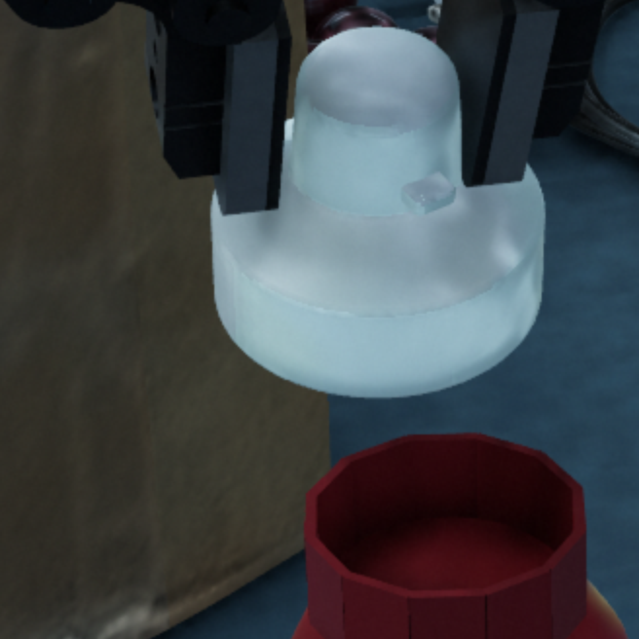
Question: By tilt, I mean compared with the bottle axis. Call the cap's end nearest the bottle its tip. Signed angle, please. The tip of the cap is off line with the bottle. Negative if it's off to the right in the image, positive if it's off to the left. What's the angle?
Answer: 1.5°
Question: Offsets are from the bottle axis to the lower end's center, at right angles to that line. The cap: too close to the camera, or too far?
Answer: Too far
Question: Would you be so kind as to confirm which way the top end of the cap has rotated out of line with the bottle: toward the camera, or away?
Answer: Toward
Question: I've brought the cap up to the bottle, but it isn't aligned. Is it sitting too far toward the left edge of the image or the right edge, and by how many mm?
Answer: The left edge, 7.6 mm
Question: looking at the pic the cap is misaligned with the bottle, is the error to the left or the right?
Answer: to the left
